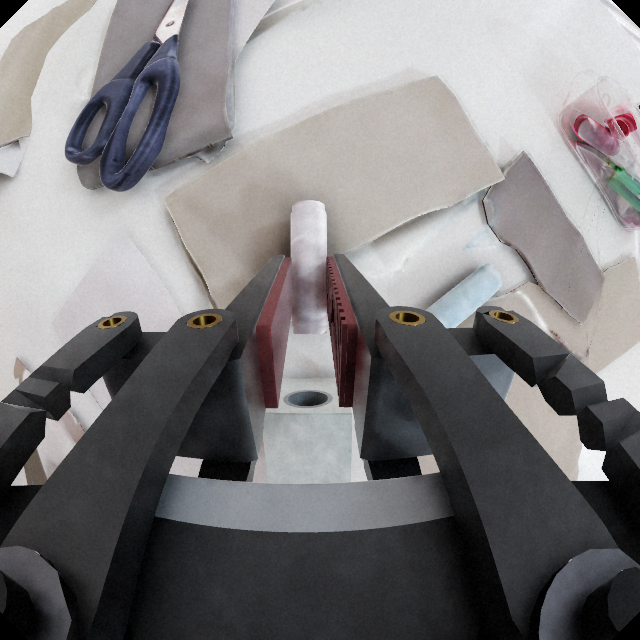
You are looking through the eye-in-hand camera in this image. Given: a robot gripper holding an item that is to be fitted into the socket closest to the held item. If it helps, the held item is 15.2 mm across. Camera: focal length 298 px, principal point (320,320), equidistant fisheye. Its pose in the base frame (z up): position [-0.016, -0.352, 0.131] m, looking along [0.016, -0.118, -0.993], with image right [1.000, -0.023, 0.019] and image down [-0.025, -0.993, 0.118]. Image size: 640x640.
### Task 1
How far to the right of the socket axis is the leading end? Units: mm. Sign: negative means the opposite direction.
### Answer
2
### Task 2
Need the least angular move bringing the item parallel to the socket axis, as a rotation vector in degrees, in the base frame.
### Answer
[5, 0, 1]
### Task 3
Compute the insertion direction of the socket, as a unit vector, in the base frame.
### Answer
[0.00, -1.00, 0.00]
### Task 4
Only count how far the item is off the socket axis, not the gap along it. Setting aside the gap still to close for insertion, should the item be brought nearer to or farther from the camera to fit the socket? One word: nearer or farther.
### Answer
nearer
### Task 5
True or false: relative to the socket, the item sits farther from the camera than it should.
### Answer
True
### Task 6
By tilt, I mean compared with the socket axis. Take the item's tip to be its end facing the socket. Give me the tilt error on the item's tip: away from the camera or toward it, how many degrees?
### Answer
Toward the camera, 5°
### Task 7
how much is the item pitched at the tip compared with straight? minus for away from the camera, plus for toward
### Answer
+5°
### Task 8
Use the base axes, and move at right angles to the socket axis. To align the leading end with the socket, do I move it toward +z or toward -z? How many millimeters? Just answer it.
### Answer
5 mm +z
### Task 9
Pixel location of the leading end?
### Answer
(309,333)
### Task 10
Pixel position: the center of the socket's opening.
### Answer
(307,398)
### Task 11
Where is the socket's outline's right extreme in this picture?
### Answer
(328,397)
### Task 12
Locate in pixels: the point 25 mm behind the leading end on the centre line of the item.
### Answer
(309,273)
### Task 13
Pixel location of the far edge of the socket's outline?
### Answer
(307,391)
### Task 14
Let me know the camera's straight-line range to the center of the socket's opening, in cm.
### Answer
12.6 cm
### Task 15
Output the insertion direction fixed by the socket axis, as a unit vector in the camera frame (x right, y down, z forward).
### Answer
[0.02, 0.99, 0.12]
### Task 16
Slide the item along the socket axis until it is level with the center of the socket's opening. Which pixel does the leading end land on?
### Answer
(311,393)
